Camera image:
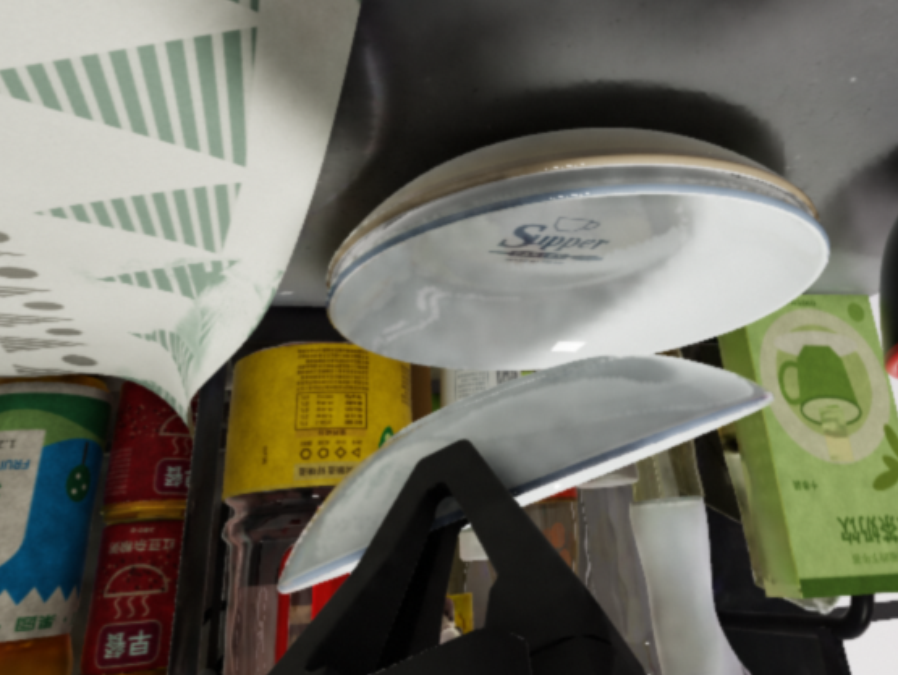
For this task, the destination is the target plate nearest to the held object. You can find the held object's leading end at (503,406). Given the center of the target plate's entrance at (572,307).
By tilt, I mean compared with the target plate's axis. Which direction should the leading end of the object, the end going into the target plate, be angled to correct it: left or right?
right
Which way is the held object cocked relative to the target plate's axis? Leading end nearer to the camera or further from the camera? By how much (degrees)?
3.7 degrees nearer
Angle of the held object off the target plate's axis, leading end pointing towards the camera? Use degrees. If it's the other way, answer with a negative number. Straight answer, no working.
3.7
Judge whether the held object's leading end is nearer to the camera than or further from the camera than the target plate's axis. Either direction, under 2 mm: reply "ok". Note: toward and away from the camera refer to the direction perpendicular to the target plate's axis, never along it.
nearer
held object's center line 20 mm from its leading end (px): (523,463)
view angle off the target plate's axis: 71.4 degrees
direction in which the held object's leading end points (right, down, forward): [-0.33, -0.86, 0.39]
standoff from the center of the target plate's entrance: 41.5 mm
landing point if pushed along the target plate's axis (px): (493,296)
